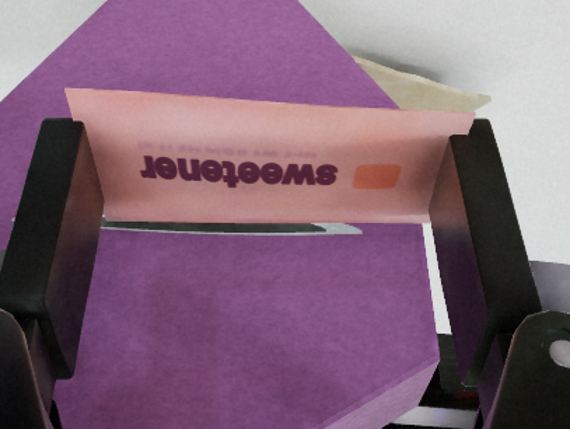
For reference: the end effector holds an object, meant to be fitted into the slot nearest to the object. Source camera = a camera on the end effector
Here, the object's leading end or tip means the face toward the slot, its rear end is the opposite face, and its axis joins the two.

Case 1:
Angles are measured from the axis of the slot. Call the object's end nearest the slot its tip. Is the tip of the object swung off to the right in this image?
No.
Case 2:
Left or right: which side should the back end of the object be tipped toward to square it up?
Left
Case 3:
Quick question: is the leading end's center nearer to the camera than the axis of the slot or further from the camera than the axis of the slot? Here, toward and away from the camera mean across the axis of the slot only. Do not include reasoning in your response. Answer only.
Nearer
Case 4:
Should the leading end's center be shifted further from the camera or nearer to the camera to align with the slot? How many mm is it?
Further, 17 mm
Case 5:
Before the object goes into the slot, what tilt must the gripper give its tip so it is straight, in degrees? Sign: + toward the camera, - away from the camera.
-5°
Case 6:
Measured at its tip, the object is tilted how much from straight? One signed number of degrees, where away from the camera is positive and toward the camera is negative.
-5°
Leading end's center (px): (266, 224)
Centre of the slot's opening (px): (184, 224)
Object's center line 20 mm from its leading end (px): (266, 155)
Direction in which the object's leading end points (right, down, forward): [0.01, 0.64, 0.77]
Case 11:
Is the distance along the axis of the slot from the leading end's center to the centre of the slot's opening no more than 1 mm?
No
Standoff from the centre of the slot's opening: 26 mm
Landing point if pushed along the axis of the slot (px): (267, 284)
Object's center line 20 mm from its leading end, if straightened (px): (264, 163)
